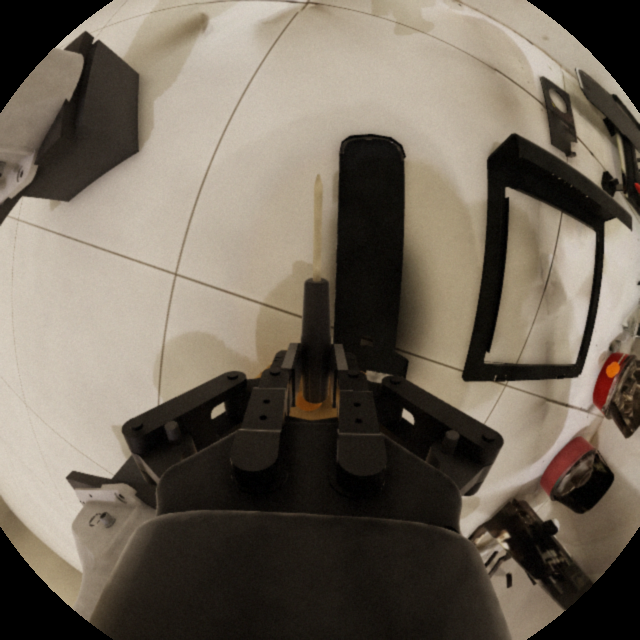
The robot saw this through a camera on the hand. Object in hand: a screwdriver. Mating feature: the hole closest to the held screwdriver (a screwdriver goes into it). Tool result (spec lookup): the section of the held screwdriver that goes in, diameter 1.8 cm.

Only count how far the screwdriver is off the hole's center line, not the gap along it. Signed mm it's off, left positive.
-4.6 mm
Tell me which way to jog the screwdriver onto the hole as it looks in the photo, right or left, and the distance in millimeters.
Left, 4.6 millimeters
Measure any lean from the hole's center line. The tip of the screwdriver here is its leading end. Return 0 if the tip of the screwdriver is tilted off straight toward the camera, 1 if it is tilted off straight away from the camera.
0
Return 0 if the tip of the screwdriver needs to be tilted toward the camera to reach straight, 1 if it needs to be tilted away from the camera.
1
